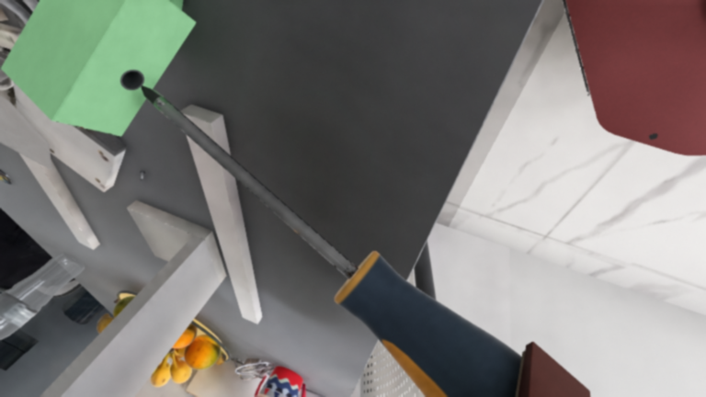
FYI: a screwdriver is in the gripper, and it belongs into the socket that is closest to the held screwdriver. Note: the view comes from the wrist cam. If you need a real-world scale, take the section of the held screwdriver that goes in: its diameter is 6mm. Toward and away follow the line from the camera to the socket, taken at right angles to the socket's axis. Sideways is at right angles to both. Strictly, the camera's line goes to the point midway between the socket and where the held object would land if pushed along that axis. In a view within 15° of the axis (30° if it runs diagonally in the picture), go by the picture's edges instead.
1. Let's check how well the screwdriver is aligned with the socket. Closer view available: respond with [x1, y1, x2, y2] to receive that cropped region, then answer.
[100, 40, 200, 140]
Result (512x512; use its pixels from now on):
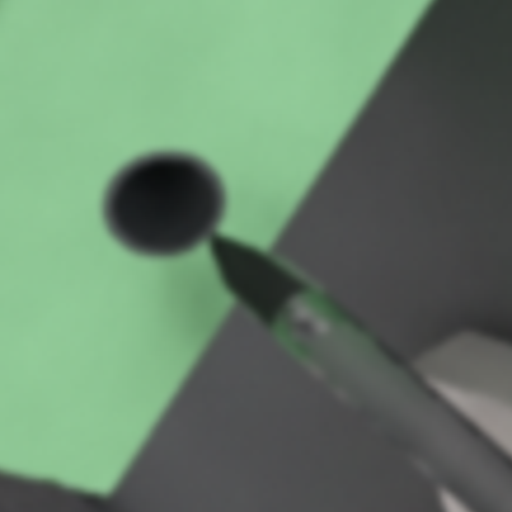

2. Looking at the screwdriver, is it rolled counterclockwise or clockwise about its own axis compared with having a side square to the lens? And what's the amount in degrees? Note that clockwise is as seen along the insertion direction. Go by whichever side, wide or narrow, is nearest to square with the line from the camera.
Counterclockwise, 18°

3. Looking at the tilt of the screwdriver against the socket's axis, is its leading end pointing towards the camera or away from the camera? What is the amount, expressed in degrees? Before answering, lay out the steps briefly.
Leading end at (216, 238)
30 mm back along its center line: (445, 443)
If it were straight, that would be at (429, 434)
The difference has a component of 18.2 px away from the camera
At about 8.34 px/mm, that's 18.2 / 8.34 = 2.2 mm
Its back end leans asin(2.2 / 30) = 4° that way, so its leading end points towards the camera
So: Towards, 4°

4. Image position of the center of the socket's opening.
(166, 205)

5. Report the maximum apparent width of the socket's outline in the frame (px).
106 px

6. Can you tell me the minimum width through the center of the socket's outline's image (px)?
89 px

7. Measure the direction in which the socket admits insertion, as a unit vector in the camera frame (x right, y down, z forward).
[-0.75, -0.63, 0.19]

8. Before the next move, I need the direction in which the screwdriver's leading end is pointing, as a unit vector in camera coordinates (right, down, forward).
[-0.76, -0.64, 0.11]

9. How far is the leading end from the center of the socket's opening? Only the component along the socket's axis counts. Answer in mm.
6.3 mm

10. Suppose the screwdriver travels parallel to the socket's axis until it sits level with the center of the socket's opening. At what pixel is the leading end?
(173, 199)

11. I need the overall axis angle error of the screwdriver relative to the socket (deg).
4°
